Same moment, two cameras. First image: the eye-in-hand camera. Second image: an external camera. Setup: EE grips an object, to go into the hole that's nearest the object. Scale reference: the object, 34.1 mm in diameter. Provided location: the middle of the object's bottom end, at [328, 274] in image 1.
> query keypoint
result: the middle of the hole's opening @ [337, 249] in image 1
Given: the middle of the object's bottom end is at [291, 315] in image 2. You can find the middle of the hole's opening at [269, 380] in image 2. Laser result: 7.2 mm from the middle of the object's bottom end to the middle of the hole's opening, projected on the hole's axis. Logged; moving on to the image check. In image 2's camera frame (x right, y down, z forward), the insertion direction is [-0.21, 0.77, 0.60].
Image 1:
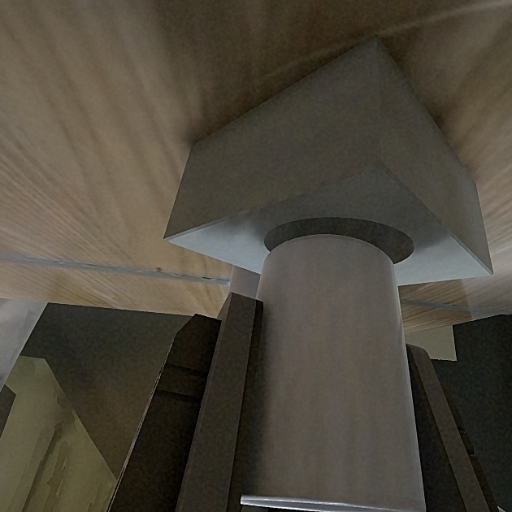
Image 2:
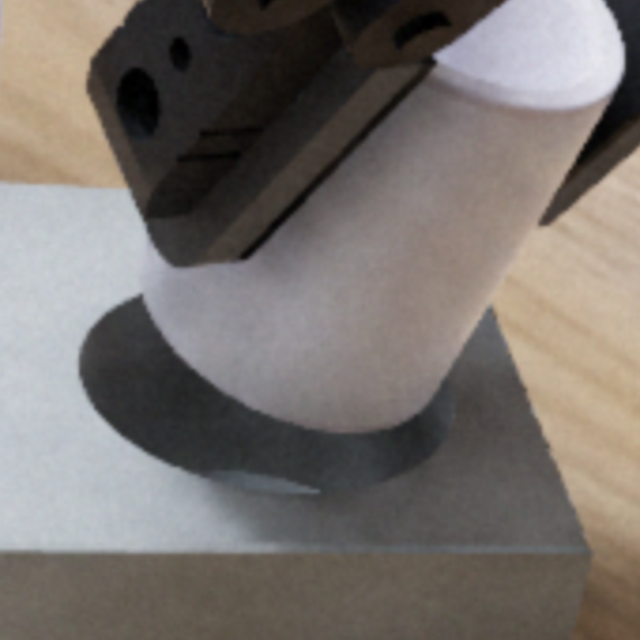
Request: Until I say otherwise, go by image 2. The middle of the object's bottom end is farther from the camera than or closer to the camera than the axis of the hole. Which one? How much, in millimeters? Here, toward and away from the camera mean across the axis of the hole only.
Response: 2 mm farther
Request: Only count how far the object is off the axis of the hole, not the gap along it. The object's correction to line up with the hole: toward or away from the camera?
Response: Toward
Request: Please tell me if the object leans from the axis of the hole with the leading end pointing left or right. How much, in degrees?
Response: 14.9° left
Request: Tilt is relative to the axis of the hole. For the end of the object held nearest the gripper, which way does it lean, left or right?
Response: right
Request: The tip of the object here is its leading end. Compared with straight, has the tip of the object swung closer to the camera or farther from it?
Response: farther
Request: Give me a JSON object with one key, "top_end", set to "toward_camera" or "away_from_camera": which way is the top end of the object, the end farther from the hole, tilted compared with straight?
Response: {"top_end": "toward_camera"}
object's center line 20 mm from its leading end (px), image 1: [325, 355]
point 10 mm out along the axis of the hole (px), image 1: [336, 286]
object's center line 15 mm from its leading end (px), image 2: [347, 210]
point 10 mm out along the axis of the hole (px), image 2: [281, 300]
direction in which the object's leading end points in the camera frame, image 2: [-0.46, 0.63, 0.63]
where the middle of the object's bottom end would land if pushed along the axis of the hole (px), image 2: [282, 373]
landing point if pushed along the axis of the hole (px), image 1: [329, 248]
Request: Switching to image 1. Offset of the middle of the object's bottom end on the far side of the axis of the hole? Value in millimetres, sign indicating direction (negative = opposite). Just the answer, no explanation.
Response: 0
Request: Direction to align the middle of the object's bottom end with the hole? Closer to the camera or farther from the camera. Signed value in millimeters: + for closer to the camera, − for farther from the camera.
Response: 0
